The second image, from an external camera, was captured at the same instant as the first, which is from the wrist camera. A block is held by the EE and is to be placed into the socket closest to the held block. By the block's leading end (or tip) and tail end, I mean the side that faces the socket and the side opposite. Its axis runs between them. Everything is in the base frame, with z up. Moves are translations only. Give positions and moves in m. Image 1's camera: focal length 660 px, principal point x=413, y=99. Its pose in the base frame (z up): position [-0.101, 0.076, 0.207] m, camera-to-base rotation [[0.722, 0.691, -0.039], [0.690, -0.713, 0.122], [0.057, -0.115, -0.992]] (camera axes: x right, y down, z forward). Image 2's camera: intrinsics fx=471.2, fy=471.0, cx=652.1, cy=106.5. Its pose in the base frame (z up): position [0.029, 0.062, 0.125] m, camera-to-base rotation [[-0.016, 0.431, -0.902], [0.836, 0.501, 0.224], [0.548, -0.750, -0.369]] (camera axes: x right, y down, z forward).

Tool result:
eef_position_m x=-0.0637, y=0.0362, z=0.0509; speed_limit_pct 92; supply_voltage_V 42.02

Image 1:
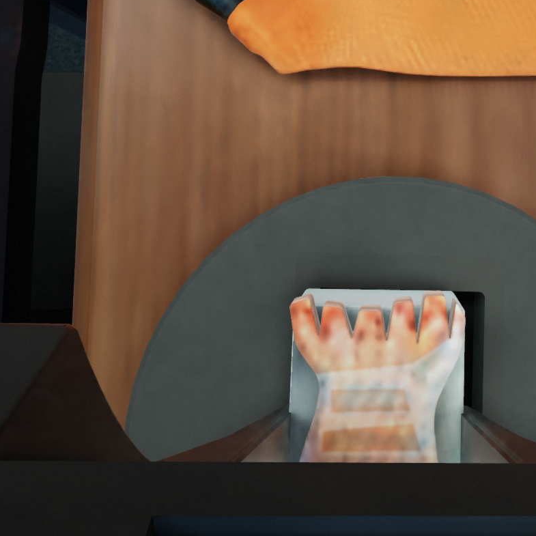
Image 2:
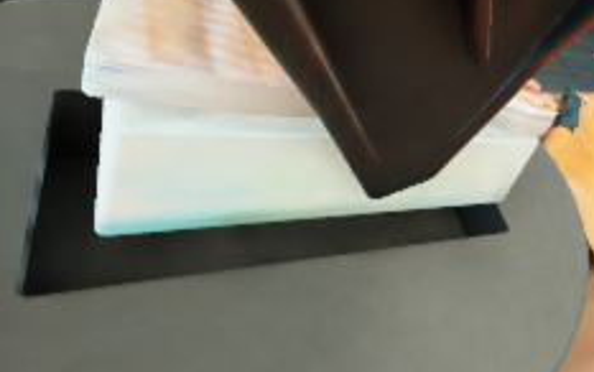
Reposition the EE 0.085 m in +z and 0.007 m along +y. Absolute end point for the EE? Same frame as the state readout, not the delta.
x=-0.0637, y=0.0432, z=0.1359
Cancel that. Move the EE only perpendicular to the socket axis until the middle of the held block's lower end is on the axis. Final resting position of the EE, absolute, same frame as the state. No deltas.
x=-0.0581, y=0.0371, z=0.0509
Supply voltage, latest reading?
42.02 V
